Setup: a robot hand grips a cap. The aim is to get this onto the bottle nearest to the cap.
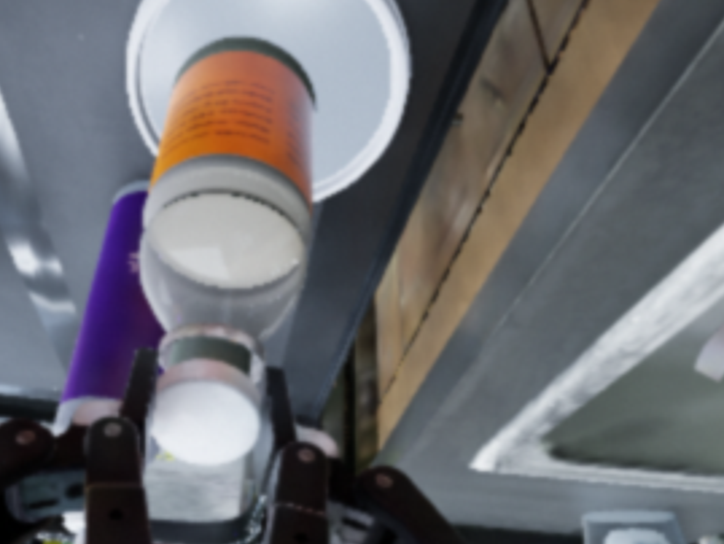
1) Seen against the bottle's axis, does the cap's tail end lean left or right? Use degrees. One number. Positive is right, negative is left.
0

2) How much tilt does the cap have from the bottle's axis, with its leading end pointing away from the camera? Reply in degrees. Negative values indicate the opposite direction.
23

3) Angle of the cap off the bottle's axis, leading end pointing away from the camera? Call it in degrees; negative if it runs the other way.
23
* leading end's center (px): [206, 405]
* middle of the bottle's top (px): [212, 365]
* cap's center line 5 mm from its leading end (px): [204, 416]
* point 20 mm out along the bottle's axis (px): [205, 422]
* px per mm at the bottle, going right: 3.1
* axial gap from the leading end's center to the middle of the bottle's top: 14.3 mm
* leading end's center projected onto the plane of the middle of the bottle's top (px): [211, 365]
